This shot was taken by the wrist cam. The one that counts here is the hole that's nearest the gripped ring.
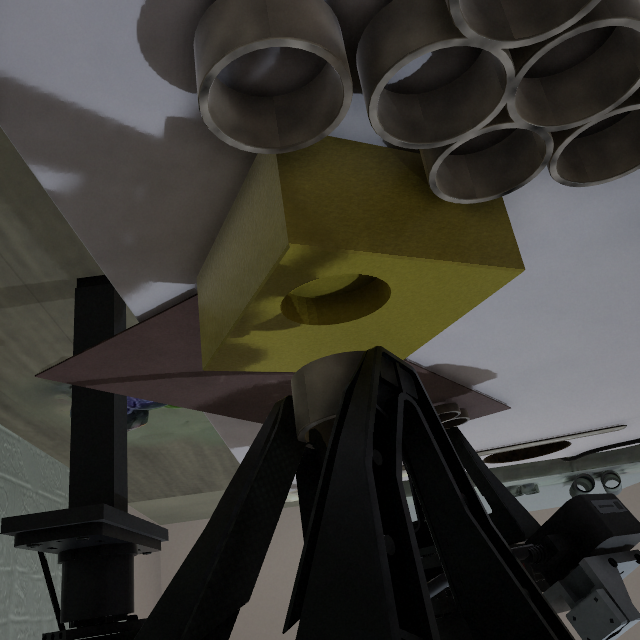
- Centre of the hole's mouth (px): [335, 301]
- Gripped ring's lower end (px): [346, 376]
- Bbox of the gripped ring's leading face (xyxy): [291, 350, 402, 399]
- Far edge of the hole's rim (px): [339, 323]
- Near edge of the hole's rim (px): [331, 275]
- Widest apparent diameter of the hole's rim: 112 px
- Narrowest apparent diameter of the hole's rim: 48 px
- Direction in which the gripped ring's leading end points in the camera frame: [-0.12, -0.86, 0.49]
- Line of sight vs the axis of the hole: 64°
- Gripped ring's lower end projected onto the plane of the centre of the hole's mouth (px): [335, 306]
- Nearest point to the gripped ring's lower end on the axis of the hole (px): [347, 372]

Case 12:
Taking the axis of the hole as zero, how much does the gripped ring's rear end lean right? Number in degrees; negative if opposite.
0

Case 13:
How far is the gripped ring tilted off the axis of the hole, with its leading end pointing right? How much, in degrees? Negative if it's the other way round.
0

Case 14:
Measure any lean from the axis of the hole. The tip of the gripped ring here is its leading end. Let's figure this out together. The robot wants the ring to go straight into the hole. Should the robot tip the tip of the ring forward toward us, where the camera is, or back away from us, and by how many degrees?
Forward toward us, 5 degrees.

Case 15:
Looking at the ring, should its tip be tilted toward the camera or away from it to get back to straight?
toward

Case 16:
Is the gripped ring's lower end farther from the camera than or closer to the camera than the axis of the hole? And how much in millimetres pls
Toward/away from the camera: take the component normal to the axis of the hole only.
Farther, 2.8 mm

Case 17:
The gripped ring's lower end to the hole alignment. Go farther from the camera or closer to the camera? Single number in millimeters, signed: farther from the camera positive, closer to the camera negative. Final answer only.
-2.8
